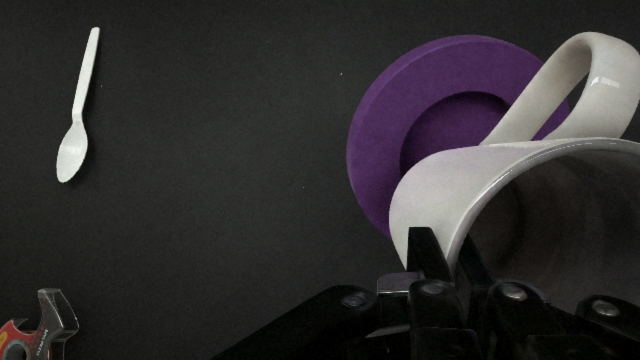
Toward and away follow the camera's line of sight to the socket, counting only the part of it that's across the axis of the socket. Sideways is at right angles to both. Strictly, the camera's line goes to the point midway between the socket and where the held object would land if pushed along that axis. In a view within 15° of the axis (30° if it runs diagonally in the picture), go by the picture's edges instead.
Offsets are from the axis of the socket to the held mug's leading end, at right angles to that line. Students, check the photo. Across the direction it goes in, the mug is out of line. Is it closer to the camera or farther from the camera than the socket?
Farther
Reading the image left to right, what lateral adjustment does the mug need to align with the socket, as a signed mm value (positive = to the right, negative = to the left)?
+24 mm
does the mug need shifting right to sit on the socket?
yes
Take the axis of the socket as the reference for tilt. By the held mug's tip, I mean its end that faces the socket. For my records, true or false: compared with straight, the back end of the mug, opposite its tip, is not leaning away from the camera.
True
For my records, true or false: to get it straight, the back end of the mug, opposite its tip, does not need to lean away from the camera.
False
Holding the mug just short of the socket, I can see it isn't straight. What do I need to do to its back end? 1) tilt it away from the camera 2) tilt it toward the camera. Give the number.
1
